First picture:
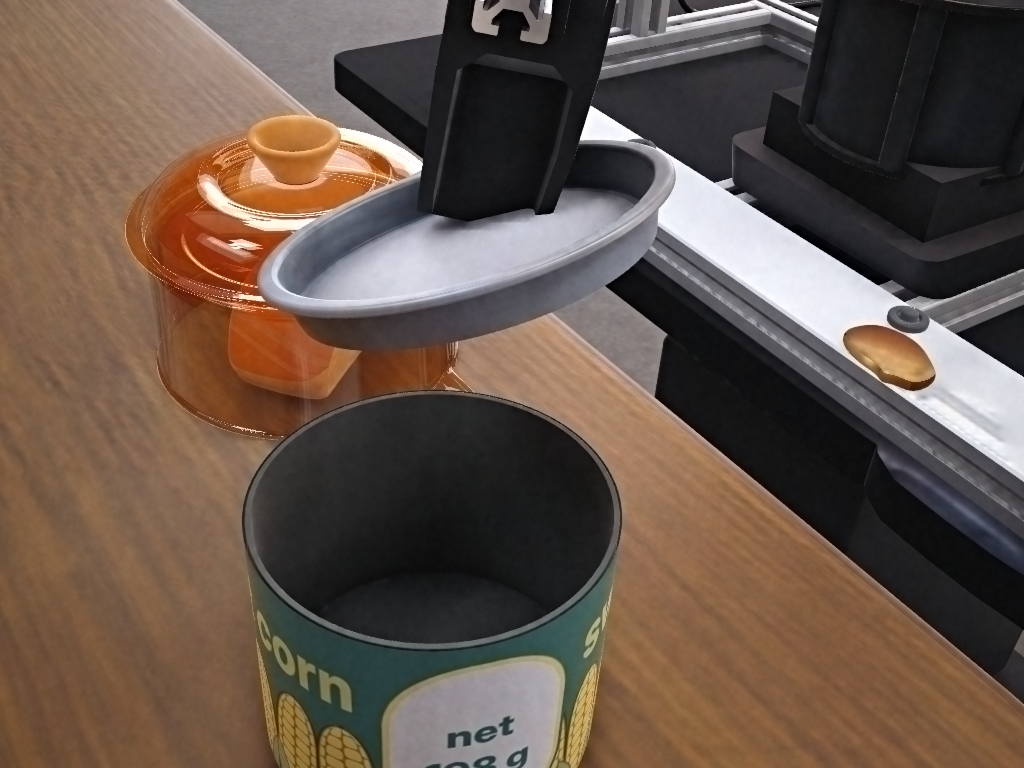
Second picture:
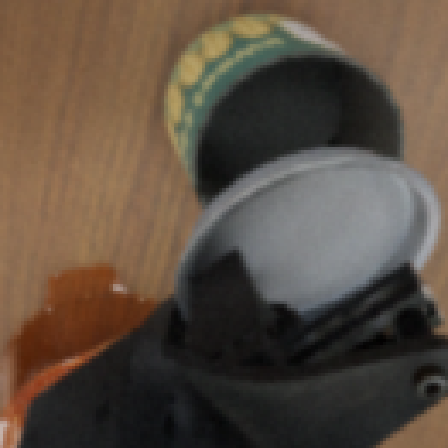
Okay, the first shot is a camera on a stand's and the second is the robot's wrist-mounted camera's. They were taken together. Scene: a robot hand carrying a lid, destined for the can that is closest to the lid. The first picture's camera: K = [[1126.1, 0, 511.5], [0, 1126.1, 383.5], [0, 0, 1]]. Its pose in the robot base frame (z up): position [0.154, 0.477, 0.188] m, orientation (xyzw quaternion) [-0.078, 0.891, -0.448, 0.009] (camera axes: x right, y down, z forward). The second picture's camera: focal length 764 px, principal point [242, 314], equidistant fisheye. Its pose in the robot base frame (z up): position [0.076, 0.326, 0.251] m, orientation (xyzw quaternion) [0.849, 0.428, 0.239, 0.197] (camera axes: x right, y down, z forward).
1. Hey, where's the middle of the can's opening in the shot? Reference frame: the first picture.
[434, 504]

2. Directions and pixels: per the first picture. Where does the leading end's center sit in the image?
[476, 264]

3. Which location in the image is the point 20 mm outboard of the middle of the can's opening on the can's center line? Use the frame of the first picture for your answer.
[436, 413]

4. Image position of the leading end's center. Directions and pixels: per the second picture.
[301, 238]

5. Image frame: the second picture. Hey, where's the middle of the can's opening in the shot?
[302, 157]

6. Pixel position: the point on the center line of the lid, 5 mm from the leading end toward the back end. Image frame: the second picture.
[308, 253]

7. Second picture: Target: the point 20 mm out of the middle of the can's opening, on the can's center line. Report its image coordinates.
[325, 185]

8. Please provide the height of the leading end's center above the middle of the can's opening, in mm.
40.8 mm

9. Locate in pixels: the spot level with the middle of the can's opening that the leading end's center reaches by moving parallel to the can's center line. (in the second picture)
[259, 174]

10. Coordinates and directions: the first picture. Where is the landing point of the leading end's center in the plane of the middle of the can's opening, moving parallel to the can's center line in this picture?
[468, 458]

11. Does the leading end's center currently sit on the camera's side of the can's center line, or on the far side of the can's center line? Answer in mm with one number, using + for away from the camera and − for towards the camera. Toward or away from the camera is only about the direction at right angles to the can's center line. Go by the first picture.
12.3

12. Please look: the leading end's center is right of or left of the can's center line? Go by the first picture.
Right

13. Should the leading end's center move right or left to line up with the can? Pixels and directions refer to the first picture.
Left

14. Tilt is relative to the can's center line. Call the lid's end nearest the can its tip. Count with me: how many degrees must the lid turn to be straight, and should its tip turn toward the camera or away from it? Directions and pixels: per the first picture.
11.3 degrees, away from the camera.

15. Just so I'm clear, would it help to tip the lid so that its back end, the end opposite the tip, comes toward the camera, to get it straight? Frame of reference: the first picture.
Yes

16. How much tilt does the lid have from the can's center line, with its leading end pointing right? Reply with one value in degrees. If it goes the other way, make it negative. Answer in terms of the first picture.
17.2

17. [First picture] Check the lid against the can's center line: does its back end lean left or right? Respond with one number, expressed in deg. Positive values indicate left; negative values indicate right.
17.2
